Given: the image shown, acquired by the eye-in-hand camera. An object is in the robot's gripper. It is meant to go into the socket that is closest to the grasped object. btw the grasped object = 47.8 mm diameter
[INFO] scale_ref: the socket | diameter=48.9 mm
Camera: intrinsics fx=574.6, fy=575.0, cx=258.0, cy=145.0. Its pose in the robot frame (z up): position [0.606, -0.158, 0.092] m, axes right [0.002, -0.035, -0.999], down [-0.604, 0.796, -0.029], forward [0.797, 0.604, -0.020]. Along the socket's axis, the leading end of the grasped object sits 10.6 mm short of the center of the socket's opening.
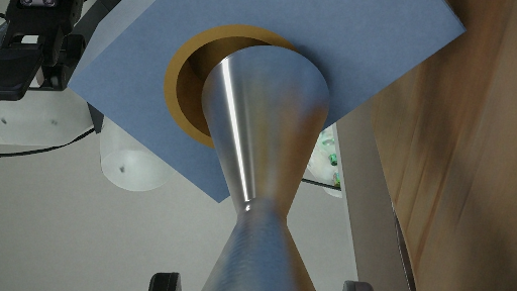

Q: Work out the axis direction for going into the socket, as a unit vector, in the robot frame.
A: [1.00, 0.00, 0.00]
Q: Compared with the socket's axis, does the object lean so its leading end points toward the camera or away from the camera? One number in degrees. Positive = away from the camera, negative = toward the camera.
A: +1
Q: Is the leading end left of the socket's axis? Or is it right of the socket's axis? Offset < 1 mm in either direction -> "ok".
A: right
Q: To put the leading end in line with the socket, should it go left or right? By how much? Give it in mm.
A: left, 10 mm
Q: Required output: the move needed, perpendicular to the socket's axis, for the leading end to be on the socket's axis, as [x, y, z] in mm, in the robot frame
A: [0.0, 2.8, 10.3]
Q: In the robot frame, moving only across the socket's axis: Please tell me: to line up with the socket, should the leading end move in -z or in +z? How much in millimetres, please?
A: +z, 10 mm
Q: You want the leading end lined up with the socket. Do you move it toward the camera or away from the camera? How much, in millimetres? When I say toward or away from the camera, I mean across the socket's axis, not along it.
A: away, 3 mm
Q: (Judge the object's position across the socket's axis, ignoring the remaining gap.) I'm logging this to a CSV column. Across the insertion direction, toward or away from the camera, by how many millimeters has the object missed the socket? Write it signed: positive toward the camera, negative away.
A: 3
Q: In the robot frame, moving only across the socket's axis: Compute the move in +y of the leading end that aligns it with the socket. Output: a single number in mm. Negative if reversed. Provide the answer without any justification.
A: +3
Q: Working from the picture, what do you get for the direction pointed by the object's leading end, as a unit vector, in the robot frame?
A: [1.00, 0.02, -0.03]
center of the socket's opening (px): [238, 93]
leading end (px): [265, 103]
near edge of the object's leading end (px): [267, 44]
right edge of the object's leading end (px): [329, 105]
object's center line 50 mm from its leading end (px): [262, 190]
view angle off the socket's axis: 32 degrees
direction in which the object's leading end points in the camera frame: [0.03, -0.59, 0.81]
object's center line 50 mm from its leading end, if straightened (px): [266, 192]
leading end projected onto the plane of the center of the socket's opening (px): [265, 88]
